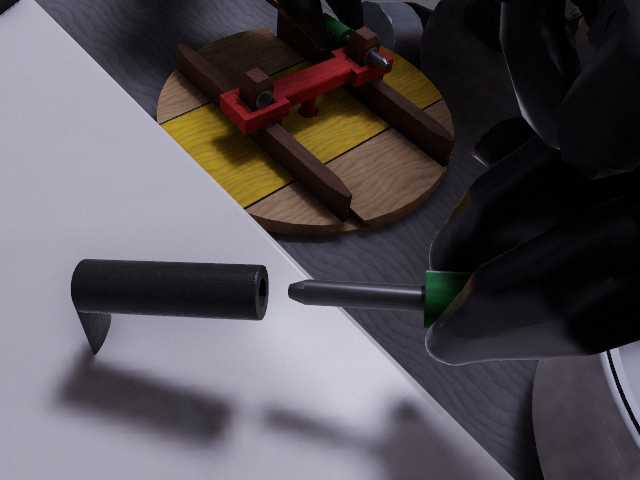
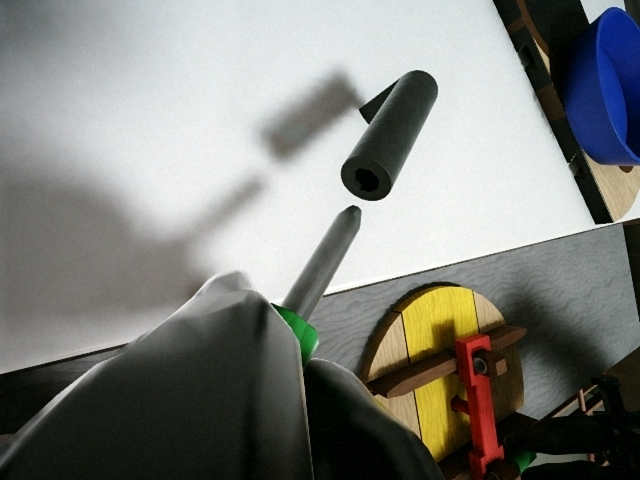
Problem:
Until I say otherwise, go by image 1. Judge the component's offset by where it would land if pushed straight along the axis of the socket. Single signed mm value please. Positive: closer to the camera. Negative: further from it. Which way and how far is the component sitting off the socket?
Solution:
-5.7
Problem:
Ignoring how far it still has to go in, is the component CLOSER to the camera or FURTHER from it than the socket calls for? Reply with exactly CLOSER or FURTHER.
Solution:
FURTHER
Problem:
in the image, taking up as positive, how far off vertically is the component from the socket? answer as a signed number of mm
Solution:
+0.8 mm
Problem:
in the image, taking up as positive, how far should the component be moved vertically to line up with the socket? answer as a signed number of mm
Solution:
-0.8 mm
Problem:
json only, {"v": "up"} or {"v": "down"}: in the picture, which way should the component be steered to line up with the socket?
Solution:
{"v": "down"}
